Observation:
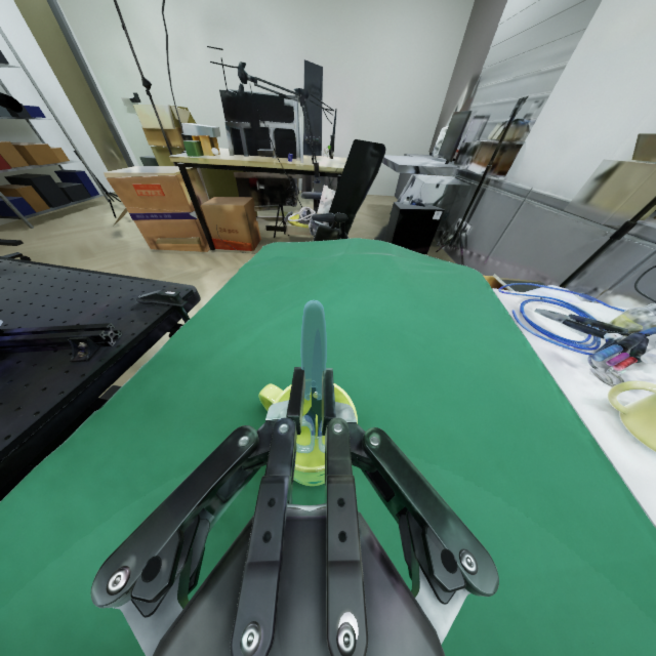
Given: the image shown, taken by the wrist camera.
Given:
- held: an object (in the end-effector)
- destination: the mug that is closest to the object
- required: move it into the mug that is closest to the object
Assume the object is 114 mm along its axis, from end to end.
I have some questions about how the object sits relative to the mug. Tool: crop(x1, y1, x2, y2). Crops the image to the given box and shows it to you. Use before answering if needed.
crop(210, 290, 390, 470)
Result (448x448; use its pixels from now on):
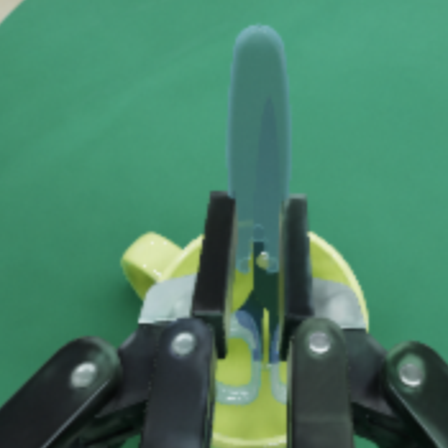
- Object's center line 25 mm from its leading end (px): [258, 235]
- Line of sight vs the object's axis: 21°
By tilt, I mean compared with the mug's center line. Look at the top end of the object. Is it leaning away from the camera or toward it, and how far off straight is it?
Toward the camera, 4 degrees
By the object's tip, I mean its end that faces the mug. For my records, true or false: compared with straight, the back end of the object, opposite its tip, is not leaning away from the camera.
True
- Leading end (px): [258, 265]
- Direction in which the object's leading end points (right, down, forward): [-0.06, 0.65, 0.76]
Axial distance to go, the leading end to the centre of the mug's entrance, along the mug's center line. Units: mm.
Can't tell exactly at this size: roughly 10 to 32 mm. A closer look would settle it.
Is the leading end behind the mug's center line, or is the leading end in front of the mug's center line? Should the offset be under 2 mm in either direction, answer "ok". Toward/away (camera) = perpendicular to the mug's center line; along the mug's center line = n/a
Behind
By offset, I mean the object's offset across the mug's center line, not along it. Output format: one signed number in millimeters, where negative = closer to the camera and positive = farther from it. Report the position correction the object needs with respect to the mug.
-8
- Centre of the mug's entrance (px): [257, 316]
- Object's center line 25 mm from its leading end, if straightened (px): [257, 230]
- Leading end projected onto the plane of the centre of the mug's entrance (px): [258, 295]
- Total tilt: 4°
